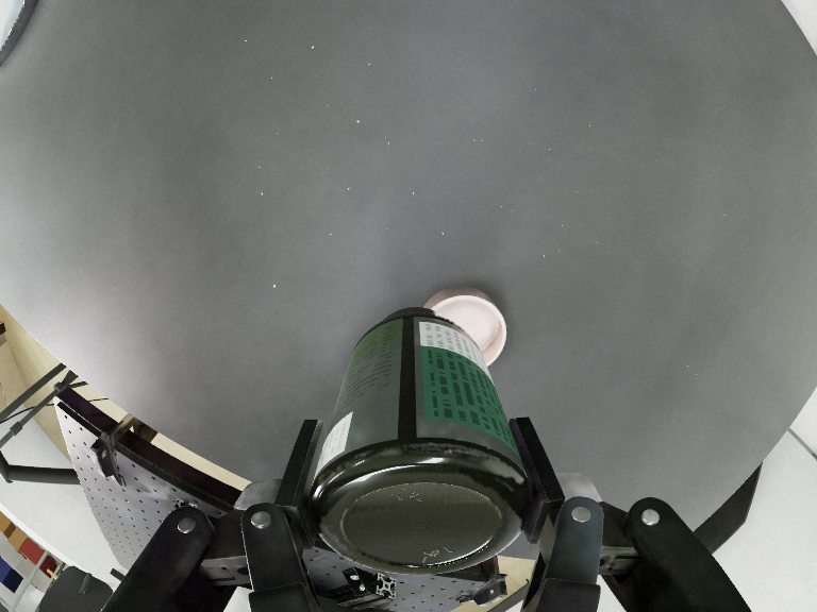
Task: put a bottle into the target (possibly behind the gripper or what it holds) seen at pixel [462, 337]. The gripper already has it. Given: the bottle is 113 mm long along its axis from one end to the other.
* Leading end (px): x=415, y=348
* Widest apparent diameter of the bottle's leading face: 88 px
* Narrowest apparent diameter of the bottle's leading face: 78 px
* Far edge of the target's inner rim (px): x=466, y=372
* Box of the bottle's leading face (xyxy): [371, 306, 459, 385]
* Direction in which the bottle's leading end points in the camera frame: [0.00, -0.35, 0.94]
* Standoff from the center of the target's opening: 18.9 mm
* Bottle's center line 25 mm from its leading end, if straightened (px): x=416, y=373
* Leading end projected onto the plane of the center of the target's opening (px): x=415, y=332
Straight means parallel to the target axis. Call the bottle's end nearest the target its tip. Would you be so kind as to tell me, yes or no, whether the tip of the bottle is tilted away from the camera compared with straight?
Yes
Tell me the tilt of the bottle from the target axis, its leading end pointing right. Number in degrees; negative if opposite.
-1
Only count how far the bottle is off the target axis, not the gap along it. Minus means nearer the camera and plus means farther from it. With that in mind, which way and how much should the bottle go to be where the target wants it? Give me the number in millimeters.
+7.9 mm
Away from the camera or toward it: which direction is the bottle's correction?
Away from the camera.
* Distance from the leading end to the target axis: 28.3 mm
